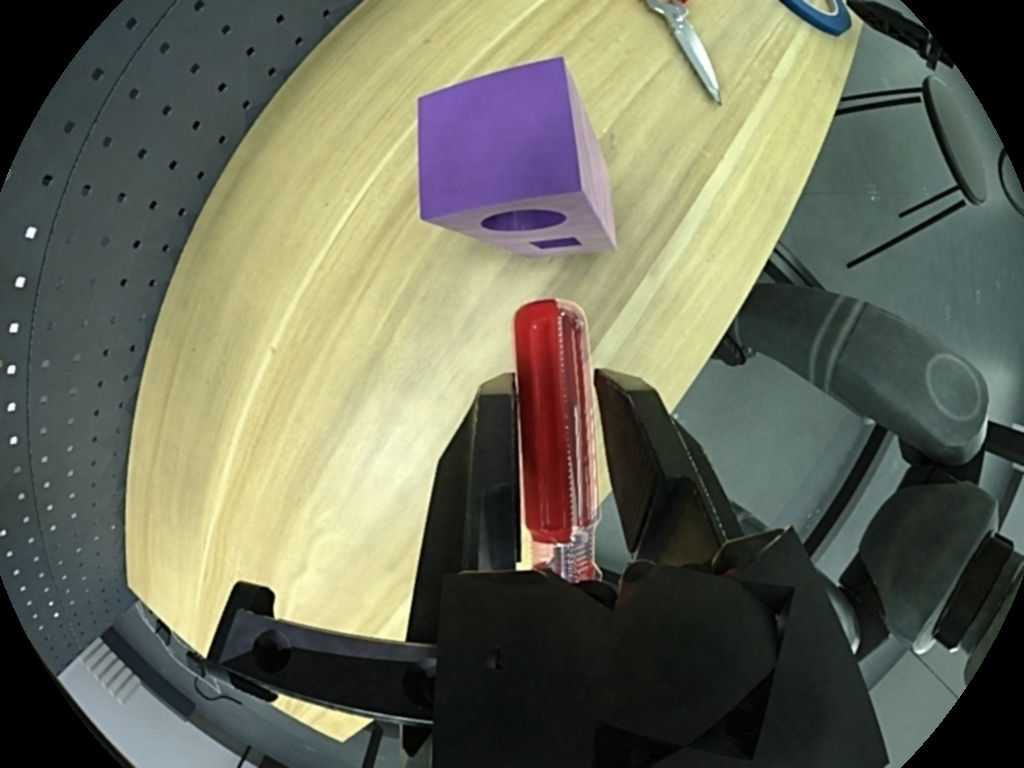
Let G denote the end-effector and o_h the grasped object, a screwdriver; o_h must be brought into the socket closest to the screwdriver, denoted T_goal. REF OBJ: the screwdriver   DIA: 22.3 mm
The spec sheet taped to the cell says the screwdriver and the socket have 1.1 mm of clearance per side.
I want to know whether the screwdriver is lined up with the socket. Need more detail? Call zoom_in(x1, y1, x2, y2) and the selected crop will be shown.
zoom_in(360, 190, 910, 740)
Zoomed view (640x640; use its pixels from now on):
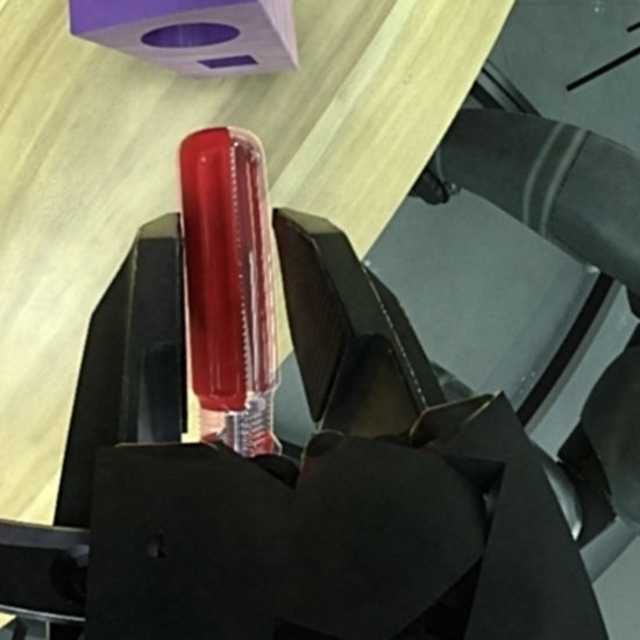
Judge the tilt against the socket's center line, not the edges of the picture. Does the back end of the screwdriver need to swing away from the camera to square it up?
Yes
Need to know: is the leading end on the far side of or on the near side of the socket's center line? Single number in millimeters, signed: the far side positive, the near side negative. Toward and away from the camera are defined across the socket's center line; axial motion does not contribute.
4.7
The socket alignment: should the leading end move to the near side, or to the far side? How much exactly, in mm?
4.7 mm to the near side
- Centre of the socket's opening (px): (190, 36)
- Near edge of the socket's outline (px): (187, 23)
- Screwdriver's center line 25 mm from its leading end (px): (225, 234)
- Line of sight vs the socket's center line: 76 degrees
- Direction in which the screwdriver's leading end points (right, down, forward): [-0.06, -0.99, 0.12]
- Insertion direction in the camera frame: [-0.07, -0.98, -0.17]
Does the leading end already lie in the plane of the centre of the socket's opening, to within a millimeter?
No
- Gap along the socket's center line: 24.7 mm
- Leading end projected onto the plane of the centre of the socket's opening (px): (210, 39)
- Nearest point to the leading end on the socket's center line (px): (197, 135)
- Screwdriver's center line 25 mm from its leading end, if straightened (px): (223, 232)
